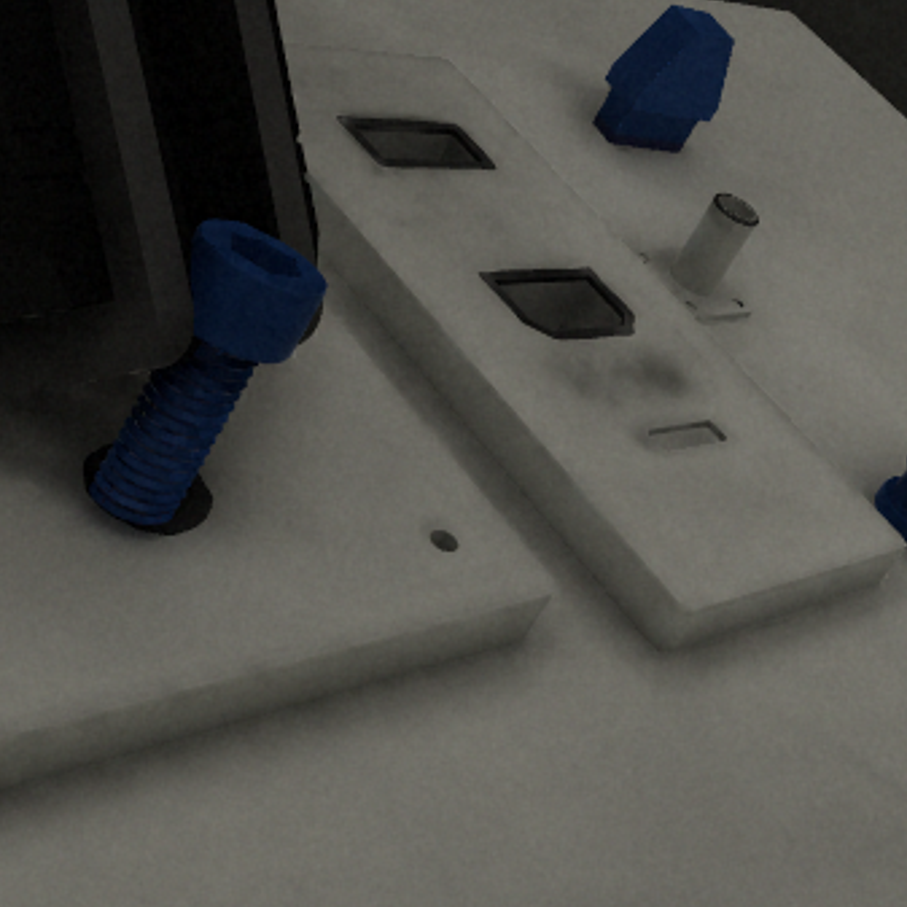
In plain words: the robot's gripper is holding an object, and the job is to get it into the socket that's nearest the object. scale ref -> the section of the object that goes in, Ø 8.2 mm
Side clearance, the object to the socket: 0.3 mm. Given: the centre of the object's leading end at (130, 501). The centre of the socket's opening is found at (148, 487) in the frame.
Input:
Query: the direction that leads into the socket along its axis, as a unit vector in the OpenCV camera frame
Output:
[-0.51, 0.74, 0.44]
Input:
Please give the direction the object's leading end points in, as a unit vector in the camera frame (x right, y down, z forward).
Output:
[-0.54, 0.81, 0.23]
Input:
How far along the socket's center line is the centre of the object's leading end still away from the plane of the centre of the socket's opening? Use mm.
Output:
1 mm
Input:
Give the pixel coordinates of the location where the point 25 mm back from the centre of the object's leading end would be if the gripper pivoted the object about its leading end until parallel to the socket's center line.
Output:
(225, 304)
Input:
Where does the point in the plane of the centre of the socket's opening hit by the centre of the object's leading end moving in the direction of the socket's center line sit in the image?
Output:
(126, 510)
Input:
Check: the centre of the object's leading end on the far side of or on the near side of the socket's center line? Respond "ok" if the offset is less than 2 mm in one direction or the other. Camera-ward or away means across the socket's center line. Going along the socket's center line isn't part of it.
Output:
Near side
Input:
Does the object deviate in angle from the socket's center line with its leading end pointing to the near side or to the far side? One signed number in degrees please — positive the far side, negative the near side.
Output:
-13
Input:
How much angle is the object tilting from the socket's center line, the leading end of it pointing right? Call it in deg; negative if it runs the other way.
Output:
-3
